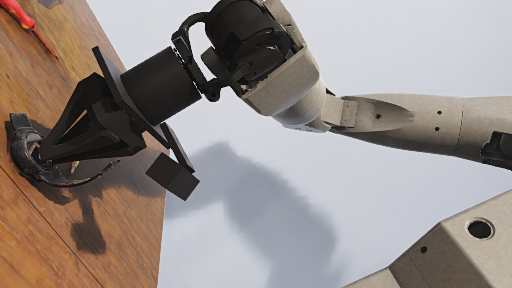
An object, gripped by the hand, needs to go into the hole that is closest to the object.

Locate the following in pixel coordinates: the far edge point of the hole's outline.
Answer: (49, 147)
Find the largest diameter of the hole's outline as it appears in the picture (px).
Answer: 39 px
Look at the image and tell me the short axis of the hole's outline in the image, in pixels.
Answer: 20 px
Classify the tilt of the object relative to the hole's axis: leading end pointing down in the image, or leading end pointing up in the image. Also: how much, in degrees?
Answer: Up, 6°
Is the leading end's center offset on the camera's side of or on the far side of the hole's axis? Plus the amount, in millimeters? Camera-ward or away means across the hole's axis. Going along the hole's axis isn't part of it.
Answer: Camera's side, 5.9 mm
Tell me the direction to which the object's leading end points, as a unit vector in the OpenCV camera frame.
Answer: [-0.95, 0.31, 0.06]
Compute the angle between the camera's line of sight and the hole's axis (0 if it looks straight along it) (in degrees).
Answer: 62°
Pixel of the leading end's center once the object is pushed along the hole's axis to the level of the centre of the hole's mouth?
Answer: (40, 156)
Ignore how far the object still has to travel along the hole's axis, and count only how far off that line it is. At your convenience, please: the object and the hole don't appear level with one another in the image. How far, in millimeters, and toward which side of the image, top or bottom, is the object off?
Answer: Toward the bottom, 4.0 mm
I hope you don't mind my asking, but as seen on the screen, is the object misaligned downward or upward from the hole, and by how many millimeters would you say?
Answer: Downward, 4.0 mm
